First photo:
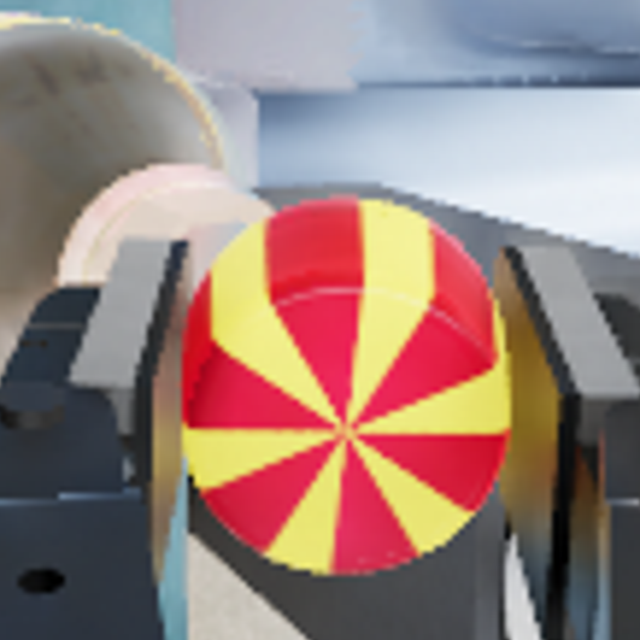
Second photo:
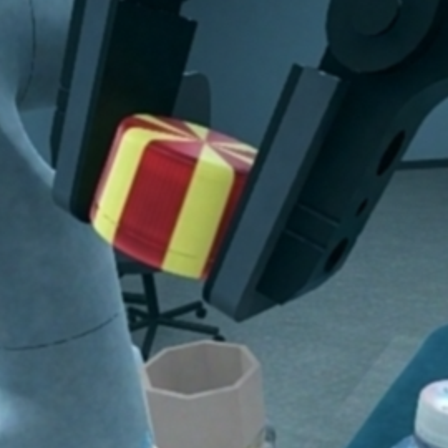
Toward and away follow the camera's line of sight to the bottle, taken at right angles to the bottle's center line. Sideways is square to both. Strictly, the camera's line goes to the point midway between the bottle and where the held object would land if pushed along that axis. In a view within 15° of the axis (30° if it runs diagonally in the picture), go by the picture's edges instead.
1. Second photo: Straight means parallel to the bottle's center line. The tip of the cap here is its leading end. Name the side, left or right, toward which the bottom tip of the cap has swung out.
left

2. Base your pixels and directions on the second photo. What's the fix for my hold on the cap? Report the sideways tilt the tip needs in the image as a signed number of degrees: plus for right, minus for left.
26°

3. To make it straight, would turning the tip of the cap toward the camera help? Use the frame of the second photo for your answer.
Yes

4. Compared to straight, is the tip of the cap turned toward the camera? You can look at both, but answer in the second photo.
No

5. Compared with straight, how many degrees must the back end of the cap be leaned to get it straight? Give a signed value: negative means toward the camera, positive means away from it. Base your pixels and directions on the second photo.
+9°

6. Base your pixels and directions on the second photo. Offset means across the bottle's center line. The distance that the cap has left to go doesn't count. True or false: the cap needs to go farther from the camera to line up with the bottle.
True

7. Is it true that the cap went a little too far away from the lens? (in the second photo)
No

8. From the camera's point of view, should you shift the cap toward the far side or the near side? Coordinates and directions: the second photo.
The far side

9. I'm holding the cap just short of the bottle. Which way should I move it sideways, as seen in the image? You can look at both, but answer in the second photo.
Right.
